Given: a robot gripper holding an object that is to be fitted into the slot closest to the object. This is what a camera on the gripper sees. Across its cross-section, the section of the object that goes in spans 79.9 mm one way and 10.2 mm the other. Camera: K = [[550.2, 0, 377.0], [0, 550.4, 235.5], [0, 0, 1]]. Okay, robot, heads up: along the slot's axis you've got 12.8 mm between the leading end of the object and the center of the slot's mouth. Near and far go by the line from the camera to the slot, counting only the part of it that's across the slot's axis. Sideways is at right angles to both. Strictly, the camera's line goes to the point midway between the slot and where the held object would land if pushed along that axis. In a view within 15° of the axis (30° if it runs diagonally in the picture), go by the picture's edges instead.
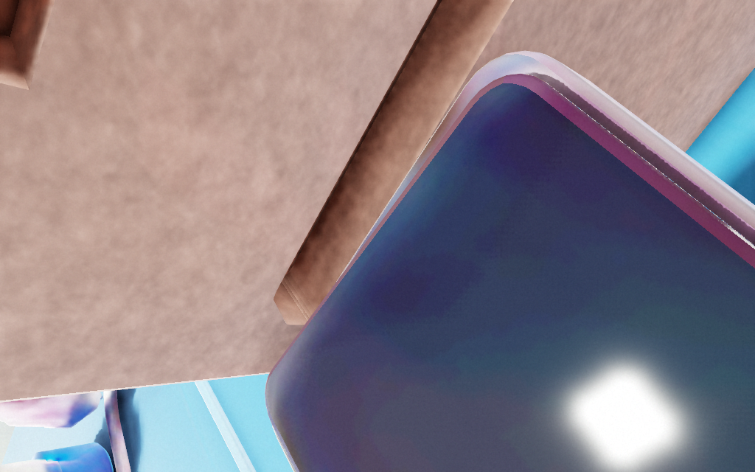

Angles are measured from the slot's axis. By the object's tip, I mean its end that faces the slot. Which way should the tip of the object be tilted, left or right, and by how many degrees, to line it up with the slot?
Left, 3 degrees

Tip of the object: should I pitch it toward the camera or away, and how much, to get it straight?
Away, 5°

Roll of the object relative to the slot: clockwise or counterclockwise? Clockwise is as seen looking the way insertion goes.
Counterclockwise

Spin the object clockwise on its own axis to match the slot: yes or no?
Yes
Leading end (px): (361, 248)
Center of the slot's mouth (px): (389, 149)
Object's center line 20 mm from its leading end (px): (433, 344)
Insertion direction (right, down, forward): [-0.54, -0.60, 0.59]
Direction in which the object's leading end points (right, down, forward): [-0.53, -0.68, 0.51]
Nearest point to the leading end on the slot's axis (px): (432, 189)
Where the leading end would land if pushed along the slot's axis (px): (323, 203)
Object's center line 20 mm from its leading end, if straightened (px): (435, 336)
